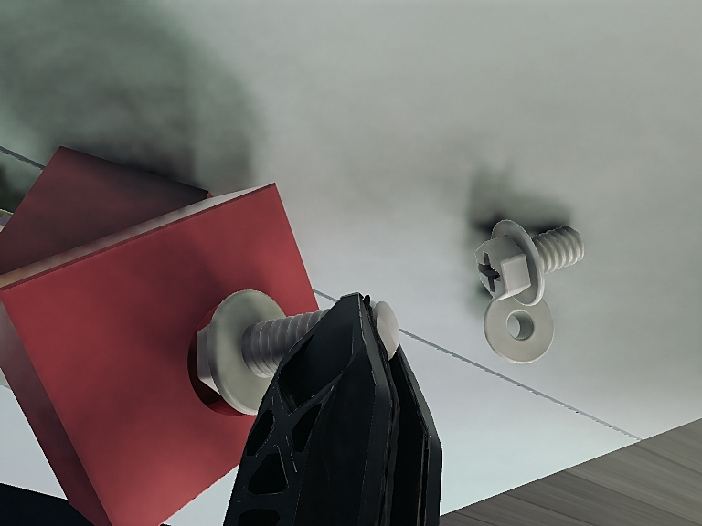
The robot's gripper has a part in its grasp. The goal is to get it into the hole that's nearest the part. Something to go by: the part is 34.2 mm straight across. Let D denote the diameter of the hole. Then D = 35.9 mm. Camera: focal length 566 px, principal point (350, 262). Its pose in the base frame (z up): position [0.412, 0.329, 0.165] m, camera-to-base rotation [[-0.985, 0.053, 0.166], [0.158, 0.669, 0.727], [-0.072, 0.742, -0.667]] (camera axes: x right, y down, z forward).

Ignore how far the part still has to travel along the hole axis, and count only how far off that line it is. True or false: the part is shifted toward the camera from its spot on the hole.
True
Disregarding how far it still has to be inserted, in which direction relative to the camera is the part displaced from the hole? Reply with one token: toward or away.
toward
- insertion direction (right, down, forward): [-0.68, 0.04, 0.73]
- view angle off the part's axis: 46°
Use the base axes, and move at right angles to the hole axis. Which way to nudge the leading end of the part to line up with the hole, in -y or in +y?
+y
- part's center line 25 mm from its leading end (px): (292, 344)
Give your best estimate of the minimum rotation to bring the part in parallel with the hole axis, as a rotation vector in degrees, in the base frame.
[-6, 17, 8]
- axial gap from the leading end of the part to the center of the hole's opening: 6 mm
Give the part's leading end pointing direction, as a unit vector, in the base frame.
[0.93, 0.36, -0.12]
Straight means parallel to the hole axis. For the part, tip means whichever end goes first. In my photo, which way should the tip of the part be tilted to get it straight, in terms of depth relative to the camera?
Away from the camera
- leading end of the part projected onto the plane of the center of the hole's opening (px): (212, 354)
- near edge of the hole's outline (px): (188, 347)
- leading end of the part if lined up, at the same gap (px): (252, 357)
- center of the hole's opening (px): (241, 356)
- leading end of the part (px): (222, 356)
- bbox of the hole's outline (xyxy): [188, 297, 288, 416]
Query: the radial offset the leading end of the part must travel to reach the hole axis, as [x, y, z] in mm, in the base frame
[-6.0, 7.1, -3.8]
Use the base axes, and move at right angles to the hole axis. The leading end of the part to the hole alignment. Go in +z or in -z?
-z
